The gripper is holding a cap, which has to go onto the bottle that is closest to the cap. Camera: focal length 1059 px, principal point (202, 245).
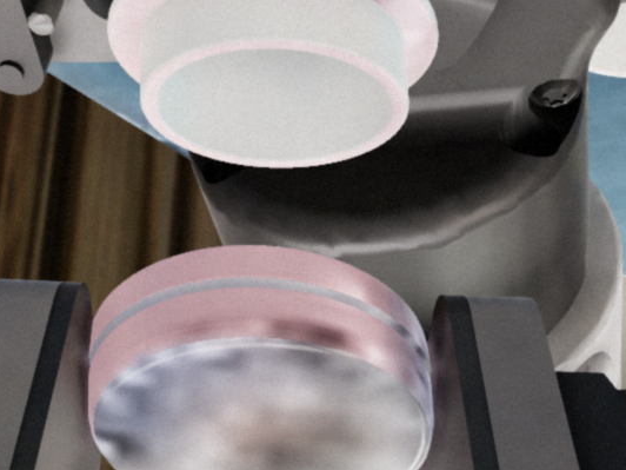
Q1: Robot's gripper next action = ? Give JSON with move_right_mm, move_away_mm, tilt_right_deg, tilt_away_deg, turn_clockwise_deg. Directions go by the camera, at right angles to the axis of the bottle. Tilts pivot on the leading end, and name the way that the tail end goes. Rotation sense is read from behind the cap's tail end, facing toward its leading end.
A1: {"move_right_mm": 0.6, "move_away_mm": 0.6, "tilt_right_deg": 0, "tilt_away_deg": 22, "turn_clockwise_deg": 0}
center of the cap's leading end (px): (256, 357)
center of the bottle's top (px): (273, 112)
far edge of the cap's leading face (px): (253, 448)
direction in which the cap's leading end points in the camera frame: [0.07, -0.73, 0.68]
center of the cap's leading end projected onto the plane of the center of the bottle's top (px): (266, 109)
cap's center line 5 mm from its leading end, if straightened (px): (254, 416)
